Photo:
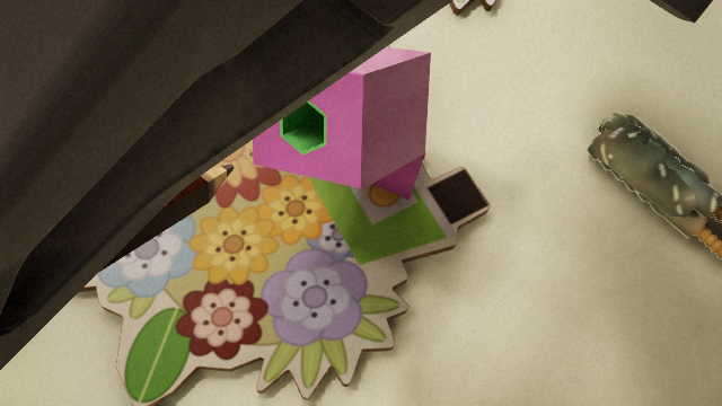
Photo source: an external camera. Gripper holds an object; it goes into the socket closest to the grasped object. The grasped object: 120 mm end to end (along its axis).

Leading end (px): (232, 166)
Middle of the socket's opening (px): (302, 125)
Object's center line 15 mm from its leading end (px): (190, 190)
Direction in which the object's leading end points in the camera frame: [0.34, -0.33, 0.88]
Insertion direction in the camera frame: [0.51, -0.30, 0.81]
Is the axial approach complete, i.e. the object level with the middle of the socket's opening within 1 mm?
No
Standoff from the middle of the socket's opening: 20.8 mm
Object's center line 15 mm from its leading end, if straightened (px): (177, 188)
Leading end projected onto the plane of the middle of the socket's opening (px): (295, 140)
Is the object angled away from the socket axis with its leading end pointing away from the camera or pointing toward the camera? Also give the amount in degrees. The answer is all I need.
Away, 9.7°
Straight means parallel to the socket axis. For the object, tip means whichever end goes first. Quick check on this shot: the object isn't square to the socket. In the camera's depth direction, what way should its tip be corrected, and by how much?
Toward the camera, 9.7°
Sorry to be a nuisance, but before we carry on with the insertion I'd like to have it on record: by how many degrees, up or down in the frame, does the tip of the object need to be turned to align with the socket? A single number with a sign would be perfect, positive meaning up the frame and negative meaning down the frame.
-4.3°
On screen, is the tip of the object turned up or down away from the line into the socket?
up
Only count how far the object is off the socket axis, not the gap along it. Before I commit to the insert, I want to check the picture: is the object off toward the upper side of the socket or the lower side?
It's off toward the lower side in the picture.
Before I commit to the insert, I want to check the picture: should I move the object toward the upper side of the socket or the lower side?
Move it toward the upper side in the picture.
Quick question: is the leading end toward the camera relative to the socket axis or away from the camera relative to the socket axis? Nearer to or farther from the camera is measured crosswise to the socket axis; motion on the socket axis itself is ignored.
Away
